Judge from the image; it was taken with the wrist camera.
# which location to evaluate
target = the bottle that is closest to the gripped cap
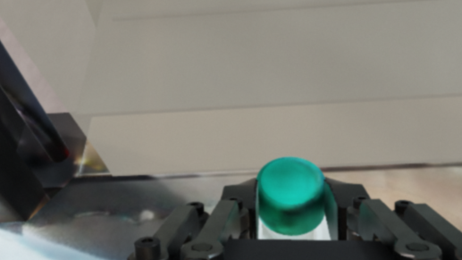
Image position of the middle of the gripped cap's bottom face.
(290, 206)
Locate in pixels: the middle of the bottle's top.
(288, 216)
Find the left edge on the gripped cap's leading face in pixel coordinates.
(256, 205)
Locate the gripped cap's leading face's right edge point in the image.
(325, 208)
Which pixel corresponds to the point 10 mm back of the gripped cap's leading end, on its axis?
(290, 192)
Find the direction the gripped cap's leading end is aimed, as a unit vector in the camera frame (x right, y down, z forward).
[0.07, 0.80, 0.59]
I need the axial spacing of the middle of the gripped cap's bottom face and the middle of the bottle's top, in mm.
9.3
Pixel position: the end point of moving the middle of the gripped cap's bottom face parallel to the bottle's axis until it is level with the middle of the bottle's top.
(290, 216)
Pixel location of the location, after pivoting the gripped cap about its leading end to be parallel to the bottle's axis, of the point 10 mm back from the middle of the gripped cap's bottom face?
(290, 196)
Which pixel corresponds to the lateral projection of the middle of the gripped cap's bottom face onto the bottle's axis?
(288, 207)
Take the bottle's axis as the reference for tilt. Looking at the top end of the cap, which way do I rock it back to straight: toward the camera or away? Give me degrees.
Toward the camera, 12°
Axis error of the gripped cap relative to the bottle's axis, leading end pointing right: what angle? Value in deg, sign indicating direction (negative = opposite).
0
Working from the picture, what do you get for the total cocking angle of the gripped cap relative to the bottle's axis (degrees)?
12
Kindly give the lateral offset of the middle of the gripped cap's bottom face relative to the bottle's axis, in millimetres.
0.9
